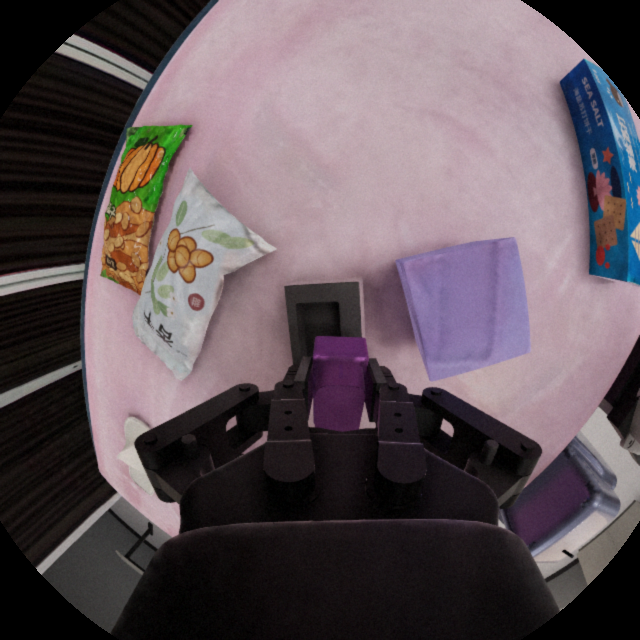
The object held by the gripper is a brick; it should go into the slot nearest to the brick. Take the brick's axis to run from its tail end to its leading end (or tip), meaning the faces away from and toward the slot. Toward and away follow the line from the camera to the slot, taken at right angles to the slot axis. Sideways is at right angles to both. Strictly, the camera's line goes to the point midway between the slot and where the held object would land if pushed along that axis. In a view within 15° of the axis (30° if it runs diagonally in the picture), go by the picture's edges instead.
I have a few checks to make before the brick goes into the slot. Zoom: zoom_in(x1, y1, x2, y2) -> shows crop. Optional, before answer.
zoom_in(210, 250, 440, 480)
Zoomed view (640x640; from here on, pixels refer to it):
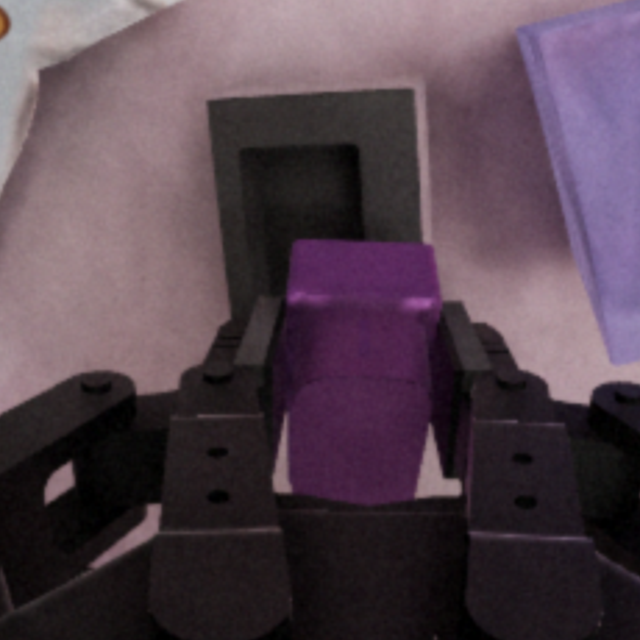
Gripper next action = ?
Swing the brick's tail end 15° left and 12° to the near side, pivoting on its leading end. Turn it 8° counterclockwise, as seen from its tail end. Shift the brick 20 mm left and 4 mm to the near side. Then slide it straight in.
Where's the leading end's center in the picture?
(356, 350)
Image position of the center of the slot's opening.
(306, 267)
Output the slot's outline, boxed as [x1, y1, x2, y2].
[237, 142, 372, 377]
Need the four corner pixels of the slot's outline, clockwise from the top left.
(237, 147), (358, 142), (372, 377), (261, 374)
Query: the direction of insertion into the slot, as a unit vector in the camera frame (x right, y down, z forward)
[0.22, -0.24, 0.94]
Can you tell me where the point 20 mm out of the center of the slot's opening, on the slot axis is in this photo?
(287, 295)
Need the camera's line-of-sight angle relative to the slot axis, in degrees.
24
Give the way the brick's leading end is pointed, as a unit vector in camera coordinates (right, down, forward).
[0.05, -0.52, 0.85]
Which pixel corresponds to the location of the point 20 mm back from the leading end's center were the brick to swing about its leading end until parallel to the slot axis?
(340, 391)
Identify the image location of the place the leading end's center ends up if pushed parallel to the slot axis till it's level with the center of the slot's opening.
(368, 315)
